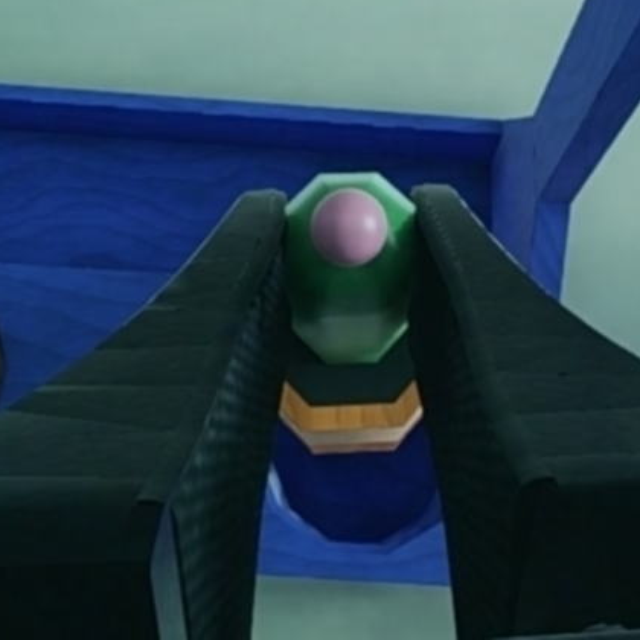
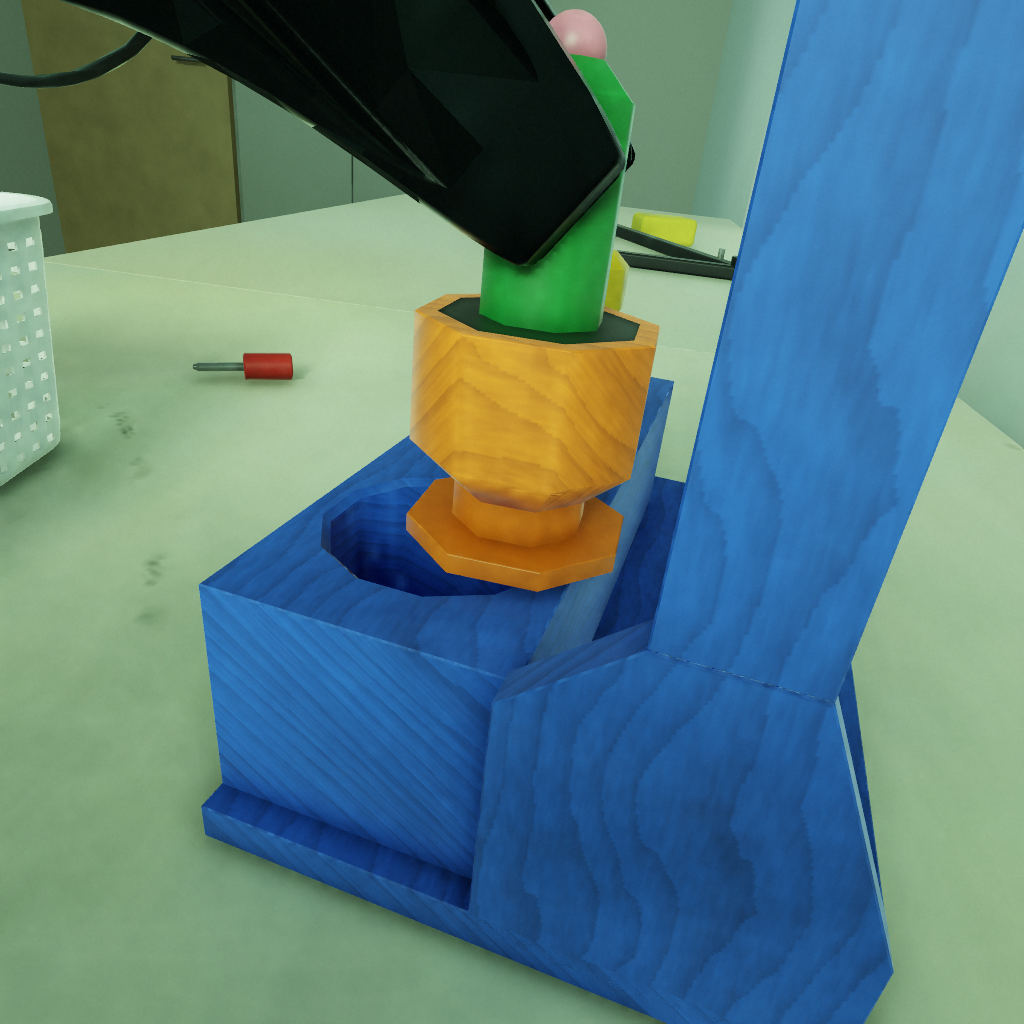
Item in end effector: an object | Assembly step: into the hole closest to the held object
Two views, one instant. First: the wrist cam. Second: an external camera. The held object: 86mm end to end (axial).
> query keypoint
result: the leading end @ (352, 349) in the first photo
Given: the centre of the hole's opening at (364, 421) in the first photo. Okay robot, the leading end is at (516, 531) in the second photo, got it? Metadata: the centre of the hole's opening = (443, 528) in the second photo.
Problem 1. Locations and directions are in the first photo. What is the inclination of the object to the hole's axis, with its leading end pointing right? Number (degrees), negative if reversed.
+1
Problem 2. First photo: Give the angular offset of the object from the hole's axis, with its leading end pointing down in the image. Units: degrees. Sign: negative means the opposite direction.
0
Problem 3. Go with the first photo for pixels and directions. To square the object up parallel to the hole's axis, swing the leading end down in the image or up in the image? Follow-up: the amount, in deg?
0°
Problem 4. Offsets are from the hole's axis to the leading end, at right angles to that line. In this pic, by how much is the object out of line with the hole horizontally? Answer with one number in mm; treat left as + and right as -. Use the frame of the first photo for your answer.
+3 mm
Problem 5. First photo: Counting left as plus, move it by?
-3 mm
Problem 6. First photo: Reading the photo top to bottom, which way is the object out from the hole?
Toward the top
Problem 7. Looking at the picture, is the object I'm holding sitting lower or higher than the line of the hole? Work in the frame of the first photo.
higher
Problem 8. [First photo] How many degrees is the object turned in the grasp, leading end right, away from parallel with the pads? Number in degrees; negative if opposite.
0
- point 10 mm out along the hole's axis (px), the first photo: (365, 415)
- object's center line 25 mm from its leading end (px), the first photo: (351, 324)
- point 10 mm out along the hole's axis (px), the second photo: (446, 483)
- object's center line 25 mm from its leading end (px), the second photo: (530, 411)
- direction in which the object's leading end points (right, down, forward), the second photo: [-0.10, 0.89, 0.45]
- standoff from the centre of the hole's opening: 1 mm
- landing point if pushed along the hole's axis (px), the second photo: (515, 537)
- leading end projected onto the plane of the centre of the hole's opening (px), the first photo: (352, 350)
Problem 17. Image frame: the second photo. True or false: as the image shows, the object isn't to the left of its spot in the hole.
True
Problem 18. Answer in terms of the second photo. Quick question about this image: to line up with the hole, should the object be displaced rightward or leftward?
It should be displaced leftward.
